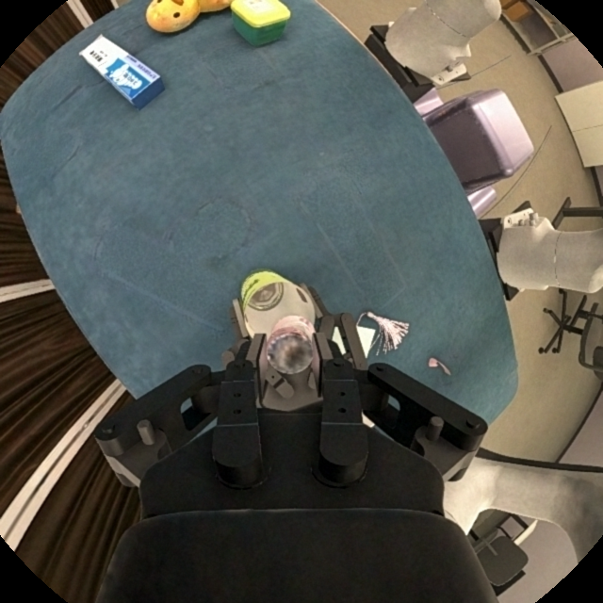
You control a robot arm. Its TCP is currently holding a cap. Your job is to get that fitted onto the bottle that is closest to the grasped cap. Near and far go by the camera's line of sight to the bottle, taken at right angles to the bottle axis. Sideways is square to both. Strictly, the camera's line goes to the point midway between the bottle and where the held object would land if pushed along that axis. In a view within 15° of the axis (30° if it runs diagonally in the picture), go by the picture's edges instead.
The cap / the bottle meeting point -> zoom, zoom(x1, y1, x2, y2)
zoom(230, 280, 340, 390)
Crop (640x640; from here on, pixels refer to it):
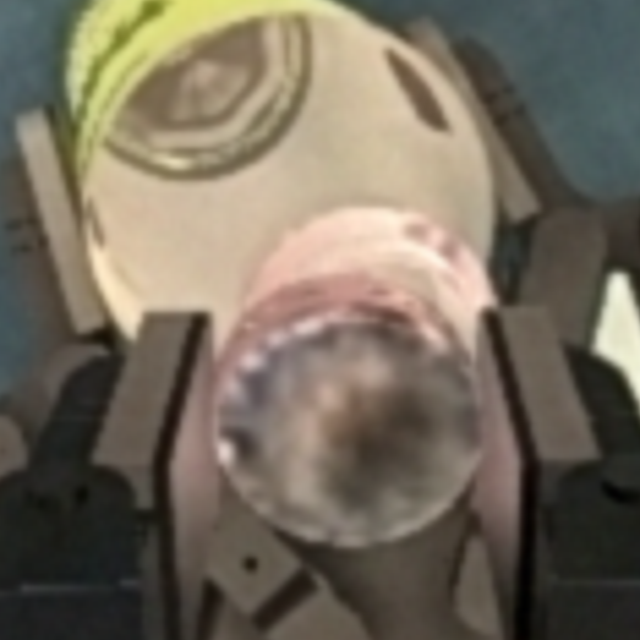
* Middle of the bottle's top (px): [383, 355]
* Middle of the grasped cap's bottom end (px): [344, 397]
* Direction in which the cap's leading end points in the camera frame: [-0.04, -0.27, 0.96]
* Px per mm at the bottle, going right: 8.7
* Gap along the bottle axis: 12.7 mm
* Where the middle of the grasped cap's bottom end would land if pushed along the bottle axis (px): [328, 359]

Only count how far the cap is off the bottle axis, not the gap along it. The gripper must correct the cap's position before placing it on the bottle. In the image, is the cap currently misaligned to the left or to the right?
To the left
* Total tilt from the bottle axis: 10 degrees
